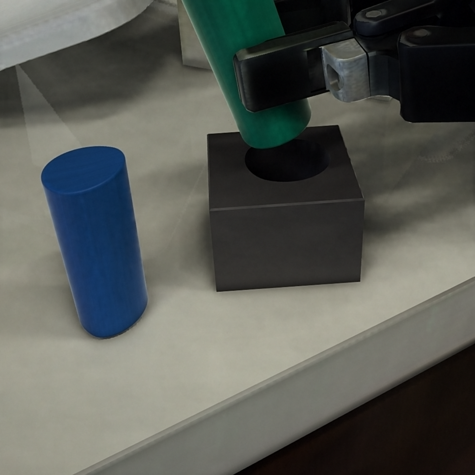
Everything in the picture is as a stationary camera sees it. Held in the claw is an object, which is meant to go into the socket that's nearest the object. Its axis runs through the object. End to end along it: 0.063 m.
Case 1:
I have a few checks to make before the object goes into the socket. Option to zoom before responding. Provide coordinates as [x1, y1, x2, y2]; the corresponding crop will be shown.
[150, 0, 440, 290]
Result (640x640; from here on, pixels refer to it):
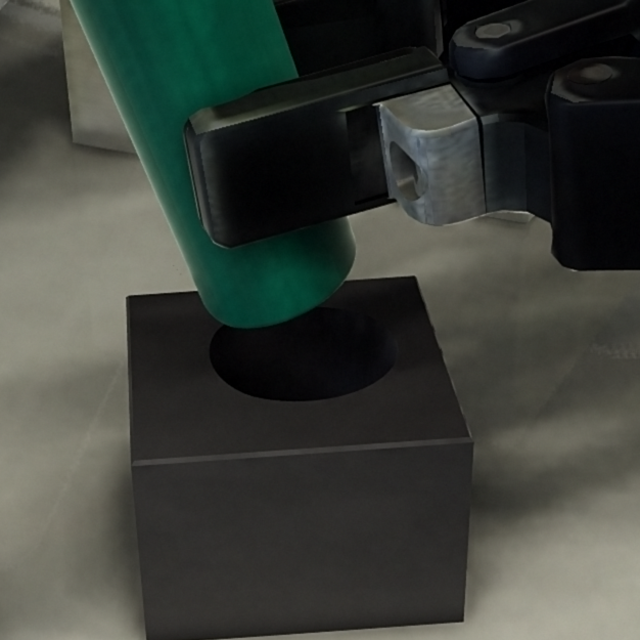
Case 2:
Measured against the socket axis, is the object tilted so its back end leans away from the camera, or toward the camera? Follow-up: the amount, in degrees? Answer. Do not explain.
11 degrees toward
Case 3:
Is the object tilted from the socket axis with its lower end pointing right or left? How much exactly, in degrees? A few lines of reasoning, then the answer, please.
Lower end at (277, 272)
30 mm back along its center line: (218, 123)
If it were straight, that would be at (273, 97)
The difference has a component of 54.9 px left
At about 6.49 px/mm, that's 54.9 / 6.49 = 8.5 mm
Its back end leans asin(8.5 / 30) = 16° that way, so its lower end points right
Answer: 16 degrees right
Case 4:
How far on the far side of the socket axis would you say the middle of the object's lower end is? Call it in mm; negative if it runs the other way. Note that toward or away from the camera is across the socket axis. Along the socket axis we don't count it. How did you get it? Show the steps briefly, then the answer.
Lower end at (277, 272), socket at (301, 350)
Gap along the axis ≈ 15.8 mm
Pushed straight in, it lands at (279, 355)
Its miss has a component of 4.5 px toward the camera
Scale that way ≈ 2.91 px/mm
Offset = 4.5 / 2.91 = 1.5 mm
Answer: -1.5
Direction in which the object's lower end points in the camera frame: [0.34, 0.66, 0.68]
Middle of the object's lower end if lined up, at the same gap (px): (300, 267)
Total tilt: 19 degrees
